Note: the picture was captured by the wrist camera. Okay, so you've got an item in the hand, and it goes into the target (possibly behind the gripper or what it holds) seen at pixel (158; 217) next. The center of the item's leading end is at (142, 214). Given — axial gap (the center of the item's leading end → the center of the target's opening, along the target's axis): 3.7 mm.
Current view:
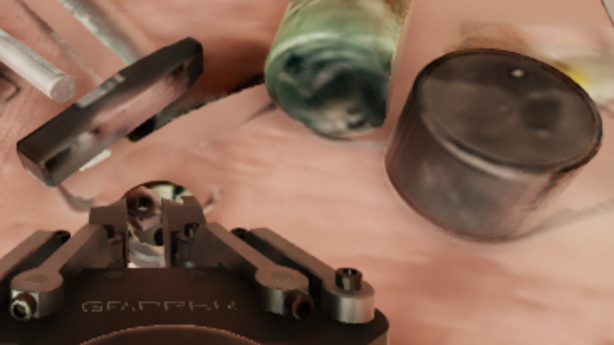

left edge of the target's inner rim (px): (127, 220)
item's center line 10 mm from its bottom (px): (142, 202)
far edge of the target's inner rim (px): (155, 191)
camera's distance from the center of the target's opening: 24.1 cm
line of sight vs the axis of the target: 30 deg
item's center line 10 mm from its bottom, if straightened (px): (140, 201)
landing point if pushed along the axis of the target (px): (142, 218)

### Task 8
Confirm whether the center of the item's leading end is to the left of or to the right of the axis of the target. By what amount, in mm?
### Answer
6 mm left

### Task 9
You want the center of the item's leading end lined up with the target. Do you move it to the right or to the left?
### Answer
right

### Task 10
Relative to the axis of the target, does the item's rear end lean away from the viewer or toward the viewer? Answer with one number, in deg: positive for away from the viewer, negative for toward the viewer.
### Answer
-2

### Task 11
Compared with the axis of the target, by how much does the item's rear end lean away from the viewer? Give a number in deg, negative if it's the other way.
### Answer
-2
